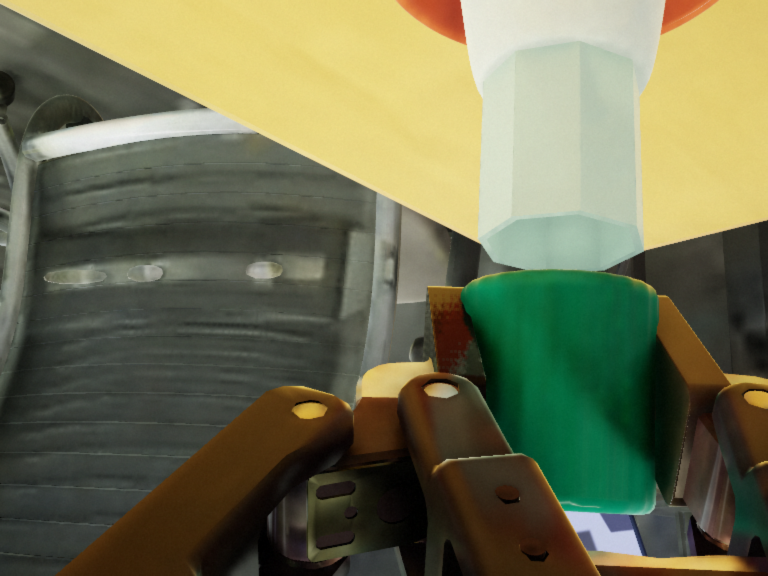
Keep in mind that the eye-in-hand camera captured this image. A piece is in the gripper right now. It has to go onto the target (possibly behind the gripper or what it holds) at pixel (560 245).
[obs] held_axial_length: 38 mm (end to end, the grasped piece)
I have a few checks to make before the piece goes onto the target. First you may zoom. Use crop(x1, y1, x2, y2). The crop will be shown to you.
crop(318, 50, 768, 500)
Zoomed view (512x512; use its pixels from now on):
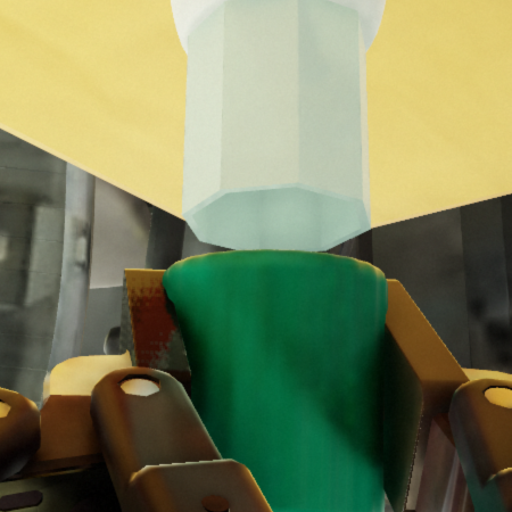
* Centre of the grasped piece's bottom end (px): (272, 272)
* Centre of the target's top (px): (276, 222)
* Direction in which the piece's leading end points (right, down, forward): [0.06, -0.98, 0.21]
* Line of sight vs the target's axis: 67 degrees
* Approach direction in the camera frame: [0.06, -0.94, 0.34]
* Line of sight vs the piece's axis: 77 degrees
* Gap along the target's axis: 6.1 mm
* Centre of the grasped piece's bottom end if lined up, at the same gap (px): (276, 259)
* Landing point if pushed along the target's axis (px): (272, 236)
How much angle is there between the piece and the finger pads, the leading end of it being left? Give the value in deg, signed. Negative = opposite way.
-2
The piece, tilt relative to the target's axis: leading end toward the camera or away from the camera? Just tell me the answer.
Toward
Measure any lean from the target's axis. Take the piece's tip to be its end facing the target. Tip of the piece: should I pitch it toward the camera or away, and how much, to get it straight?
Away, 7°
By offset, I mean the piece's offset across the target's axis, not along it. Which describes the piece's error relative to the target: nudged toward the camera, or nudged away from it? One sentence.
It's nudged away from the camera.
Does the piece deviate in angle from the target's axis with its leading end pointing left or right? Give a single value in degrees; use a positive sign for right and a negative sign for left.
1
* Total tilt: 8 degrees
